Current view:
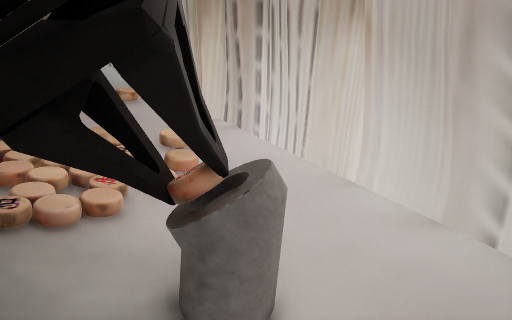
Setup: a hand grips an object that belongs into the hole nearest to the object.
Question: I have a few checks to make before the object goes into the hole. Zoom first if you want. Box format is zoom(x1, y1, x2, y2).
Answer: zoom(120, 120, 270, 270)
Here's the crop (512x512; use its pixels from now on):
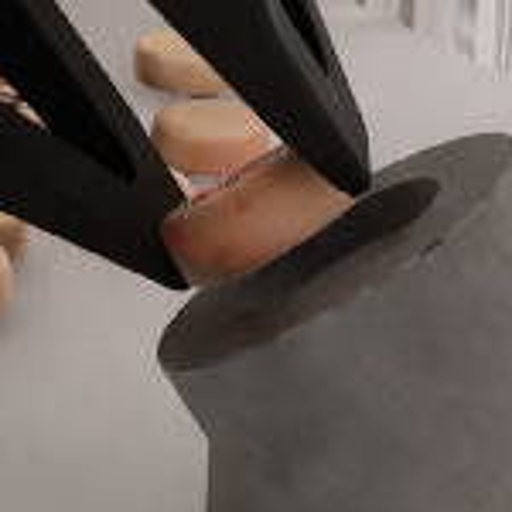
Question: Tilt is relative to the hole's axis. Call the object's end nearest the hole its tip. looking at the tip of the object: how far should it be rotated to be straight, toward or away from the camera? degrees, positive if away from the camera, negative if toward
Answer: +6°
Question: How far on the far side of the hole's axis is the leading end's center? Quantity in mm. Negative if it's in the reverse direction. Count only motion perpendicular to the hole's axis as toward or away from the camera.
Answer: -0.7
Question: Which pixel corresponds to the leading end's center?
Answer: (283, 240)
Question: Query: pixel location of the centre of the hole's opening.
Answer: (336, 242)
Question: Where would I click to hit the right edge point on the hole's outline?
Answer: (437, 180)
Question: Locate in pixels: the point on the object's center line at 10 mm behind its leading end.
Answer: (243, 174)
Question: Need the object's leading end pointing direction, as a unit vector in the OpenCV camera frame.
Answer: [0.50, 0.86, 0.12]
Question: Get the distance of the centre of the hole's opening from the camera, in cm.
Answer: 23.7 cm
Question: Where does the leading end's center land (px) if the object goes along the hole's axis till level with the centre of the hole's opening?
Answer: (299, 266)
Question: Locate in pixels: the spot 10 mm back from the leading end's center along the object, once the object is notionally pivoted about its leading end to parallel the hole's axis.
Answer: (243, 175)
